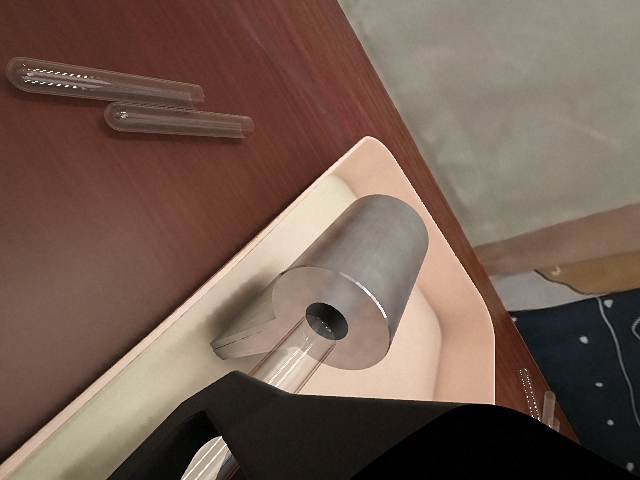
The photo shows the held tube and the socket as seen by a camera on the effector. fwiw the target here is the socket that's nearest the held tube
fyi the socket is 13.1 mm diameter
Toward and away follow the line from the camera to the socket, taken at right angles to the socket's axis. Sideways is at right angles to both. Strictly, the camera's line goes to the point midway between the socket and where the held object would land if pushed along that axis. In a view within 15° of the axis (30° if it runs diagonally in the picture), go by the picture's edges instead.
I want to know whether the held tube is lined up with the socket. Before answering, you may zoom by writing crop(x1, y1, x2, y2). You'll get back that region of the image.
crop(260, 260, 410, 410)
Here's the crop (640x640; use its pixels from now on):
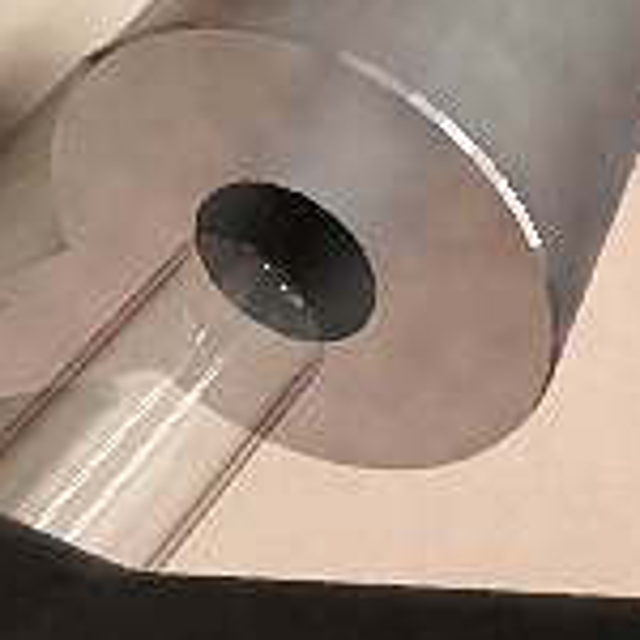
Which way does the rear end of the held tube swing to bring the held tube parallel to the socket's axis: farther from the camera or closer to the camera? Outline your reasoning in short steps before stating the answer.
If it were straight, the held tube would be seen about 52° from end-on
It's seen about 57° from end-on
Its rear end leans 57 - 52 = 5° farther from the camera, so its leading end points closer to the camera
So: closer
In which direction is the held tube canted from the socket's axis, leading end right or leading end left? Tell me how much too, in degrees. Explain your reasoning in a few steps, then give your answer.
Leading end at (248, 309)
10 mm back along its center line: (154, 416)
If it were straight, that would be at (173, 423)
The difference has a component of 19.5 px left
At about 17.01 px/mm, that's 19.5 / 17.01 = 1.1 mm
Its rear end leans asin(1.1 / 10) = 6° that way, so its leading end points right
So: right, 6°
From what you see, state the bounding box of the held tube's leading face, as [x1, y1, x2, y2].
[175, 233, 325, 382]
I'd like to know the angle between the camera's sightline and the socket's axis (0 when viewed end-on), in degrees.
50°
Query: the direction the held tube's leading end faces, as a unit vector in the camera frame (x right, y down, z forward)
[0.56, -0.45, 0.70]
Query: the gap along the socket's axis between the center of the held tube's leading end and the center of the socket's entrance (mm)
2.8 mm
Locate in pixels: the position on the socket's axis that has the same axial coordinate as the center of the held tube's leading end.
(264, 292)
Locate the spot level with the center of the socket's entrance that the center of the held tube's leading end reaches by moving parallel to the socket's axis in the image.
(267, 280)
